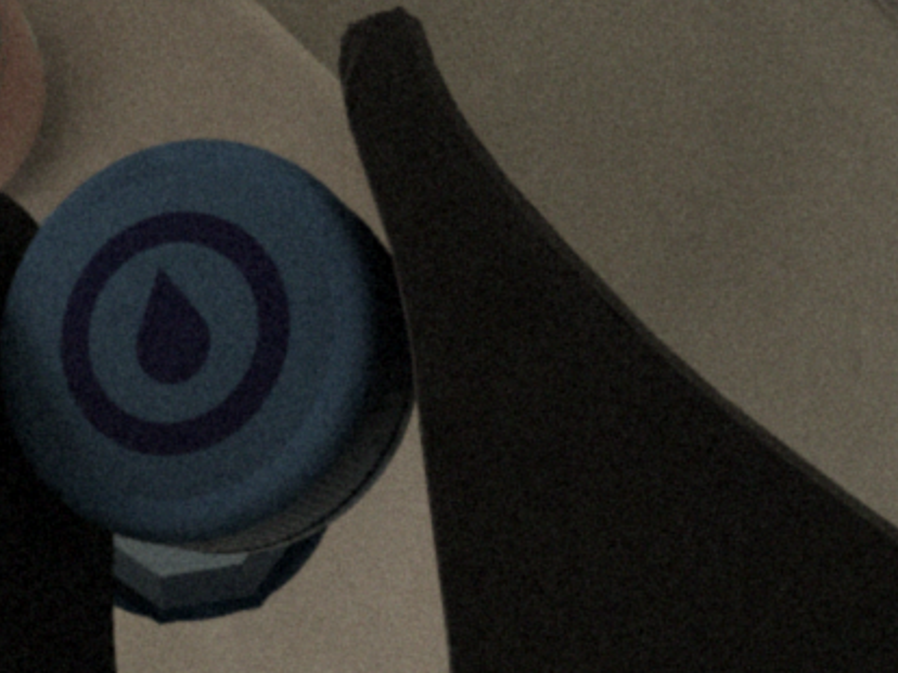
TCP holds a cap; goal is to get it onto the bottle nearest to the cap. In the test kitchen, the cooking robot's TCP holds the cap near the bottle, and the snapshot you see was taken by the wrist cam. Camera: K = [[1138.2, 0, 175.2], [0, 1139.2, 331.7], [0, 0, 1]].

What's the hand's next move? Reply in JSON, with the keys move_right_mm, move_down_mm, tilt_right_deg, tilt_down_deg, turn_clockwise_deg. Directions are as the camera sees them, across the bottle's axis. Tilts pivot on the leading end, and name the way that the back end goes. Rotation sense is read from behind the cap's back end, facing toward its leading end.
{"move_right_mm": -3.0, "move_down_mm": 14.5, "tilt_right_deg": 25, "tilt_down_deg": 17, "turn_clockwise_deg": 0}
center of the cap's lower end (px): [233, 362]
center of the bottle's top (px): [190, 497]
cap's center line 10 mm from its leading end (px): [187, 339]
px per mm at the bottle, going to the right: 10.5
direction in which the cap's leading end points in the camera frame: [0.39, 0.20, 0.90]
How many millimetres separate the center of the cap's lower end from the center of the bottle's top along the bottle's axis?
Unclear from nearly end-on: probably 8 to 20 mm. A look from the side would help.
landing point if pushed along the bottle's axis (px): [221, 345]
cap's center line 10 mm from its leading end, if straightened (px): [245, 380]
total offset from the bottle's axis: 14.8 mm
